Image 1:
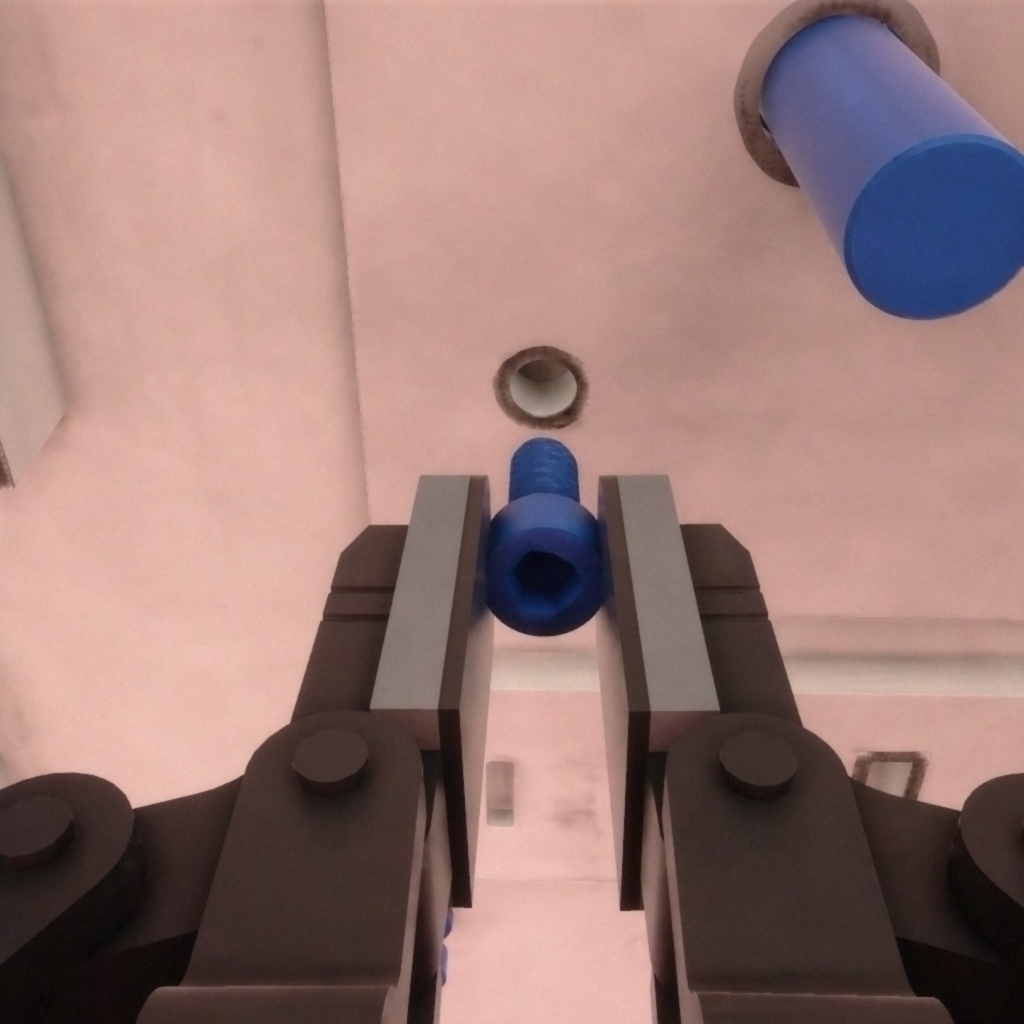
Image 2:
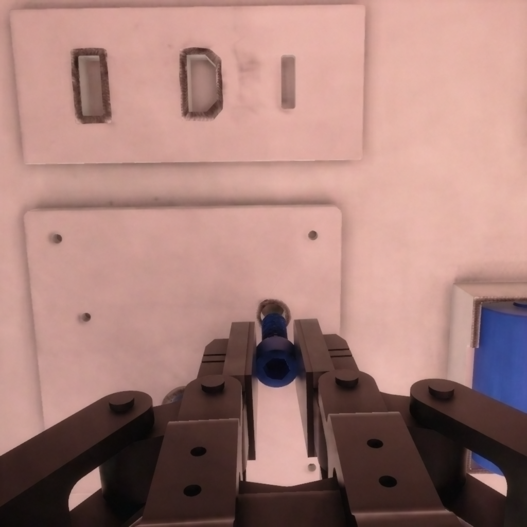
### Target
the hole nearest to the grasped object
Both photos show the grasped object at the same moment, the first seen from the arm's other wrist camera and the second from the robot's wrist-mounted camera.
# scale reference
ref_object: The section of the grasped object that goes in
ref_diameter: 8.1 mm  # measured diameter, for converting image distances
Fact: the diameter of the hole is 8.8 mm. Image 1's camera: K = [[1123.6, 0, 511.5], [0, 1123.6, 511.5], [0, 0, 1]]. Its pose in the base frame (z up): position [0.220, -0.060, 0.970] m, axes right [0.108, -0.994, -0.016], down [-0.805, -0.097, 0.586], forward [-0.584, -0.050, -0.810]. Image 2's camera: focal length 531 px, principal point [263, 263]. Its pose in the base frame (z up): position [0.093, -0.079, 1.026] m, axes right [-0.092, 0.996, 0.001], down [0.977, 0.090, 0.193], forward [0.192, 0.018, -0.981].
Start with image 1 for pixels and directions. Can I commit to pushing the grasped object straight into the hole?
No. Swing the grasped object's tail end 10 deg away from the camera, pivoting on its leading end. Shift the grasped object 2 mm towards the camera. Then guide it straight in.
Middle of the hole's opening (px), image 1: [543, 389]
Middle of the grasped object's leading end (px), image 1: [543, 468]
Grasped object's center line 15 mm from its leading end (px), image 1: [544, 524]
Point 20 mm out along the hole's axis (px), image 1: [544, 474]
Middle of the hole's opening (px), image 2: [272, 315]
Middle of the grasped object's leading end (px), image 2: [273, 323]
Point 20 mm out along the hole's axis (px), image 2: [274, 333]
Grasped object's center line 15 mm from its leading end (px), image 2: [275, 346]
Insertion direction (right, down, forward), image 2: [0.00, -0.19, 0.98]
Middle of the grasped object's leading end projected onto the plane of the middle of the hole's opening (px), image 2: [272, 310]
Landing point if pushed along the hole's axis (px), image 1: [543, 402]
